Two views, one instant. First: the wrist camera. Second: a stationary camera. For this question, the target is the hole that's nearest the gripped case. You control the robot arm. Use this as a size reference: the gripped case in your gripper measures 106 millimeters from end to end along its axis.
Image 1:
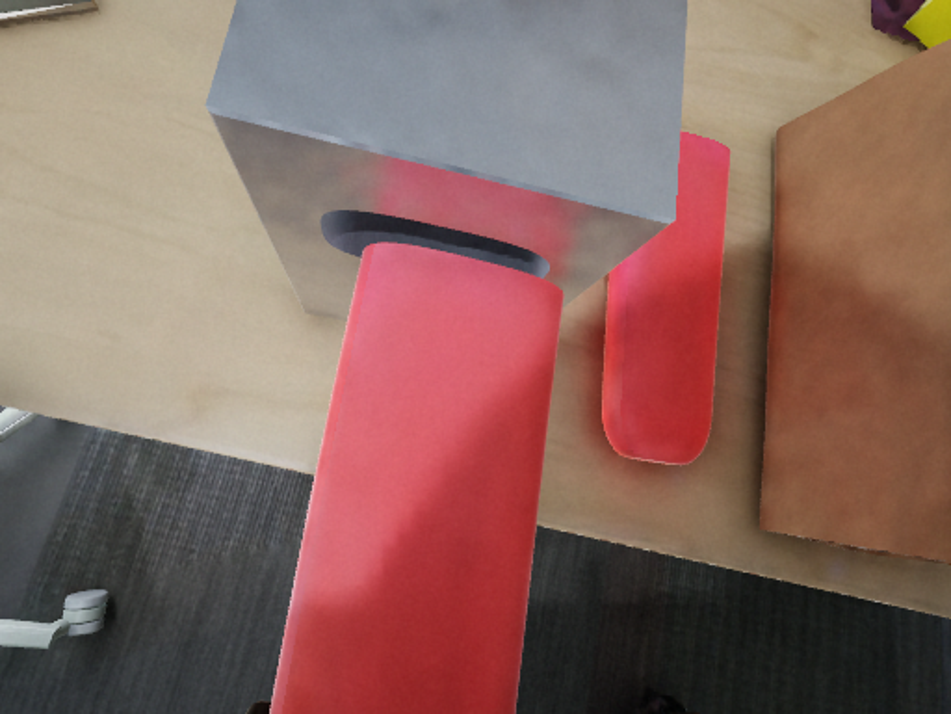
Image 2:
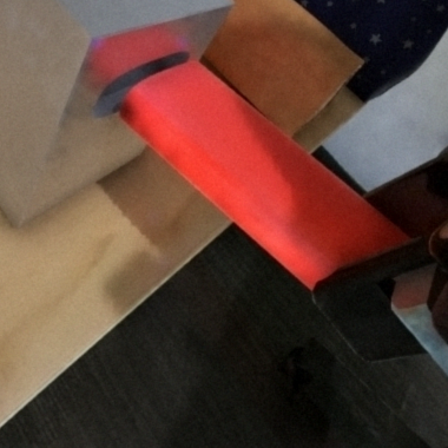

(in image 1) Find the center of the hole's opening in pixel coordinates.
[437, 253]
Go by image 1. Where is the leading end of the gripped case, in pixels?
[463, 281]
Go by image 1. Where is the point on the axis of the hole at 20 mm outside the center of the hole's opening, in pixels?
[421, 346]
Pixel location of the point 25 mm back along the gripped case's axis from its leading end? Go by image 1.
[446, 395]
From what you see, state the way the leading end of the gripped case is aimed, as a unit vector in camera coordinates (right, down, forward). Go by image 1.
[0.13, -0.93, 0.34]
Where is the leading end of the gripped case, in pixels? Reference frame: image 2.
[163, 88]
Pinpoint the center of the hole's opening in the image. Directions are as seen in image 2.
[145, 82]
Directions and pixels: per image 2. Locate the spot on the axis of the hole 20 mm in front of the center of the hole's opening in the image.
[183, 121]
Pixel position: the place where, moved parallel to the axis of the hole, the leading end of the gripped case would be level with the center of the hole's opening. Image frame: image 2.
[155, 80]
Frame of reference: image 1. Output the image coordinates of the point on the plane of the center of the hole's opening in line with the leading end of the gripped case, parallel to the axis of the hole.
[466, 263]
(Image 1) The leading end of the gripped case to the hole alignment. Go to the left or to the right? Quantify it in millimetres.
Left, 6.4 mm
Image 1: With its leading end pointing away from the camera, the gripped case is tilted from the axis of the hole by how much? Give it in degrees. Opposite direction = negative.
7
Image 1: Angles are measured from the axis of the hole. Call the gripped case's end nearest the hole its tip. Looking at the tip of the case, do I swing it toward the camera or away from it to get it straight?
Toward
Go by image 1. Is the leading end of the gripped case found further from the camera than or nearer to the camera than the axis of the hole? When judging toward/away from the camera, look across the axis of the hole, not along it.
Further
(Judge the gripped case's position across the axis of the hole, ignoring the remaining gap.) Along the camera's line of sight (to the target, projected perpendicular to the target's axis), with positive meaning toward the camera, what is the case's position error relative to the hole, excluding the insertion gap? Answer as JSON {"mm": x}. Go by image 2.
{"mm": -6.2}
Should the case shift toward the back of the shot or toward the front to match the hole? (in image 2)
Toward the front
